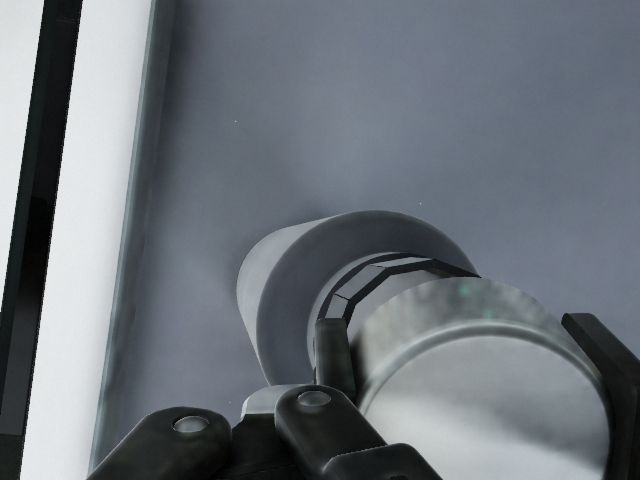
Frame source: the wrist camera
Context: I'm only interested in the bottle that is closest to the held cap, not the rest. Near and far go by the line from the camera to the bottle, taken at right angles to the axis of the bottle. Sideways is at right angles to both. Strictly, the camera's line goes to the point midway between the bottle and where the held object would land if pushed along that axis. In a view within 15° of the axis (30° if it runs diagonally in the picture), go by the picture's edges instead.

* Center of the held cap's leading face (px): [457, 389]
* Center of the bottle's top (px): [426, 355]
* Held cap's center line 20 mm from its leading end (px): [476, 439]
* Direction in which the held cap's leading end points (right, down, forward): [0.00, -0.27, 0.96]
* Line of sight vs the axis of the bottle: 18°
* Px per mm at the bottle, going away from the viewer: 4.3
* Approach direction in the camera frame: [-0.13, 0.01, 0.99]
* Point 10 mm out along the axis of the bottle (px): [439, 361]
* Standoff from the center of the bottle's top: 14.6 mm
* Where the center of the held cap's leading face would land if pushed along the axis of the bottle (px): [437, 376]
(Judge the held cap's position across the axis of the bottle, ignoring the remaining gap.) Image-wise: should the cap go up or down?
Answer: Up
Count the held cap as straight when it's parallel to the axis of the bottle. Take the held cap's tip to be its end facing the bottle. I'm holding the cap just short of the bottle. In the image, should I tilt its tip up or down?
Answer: Down
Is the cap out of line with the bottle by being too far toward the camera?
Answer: No
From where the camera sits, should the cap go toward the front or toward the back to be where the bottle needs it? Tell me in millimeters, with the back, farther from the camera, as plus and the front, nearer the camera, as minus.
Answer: -4.8 mm
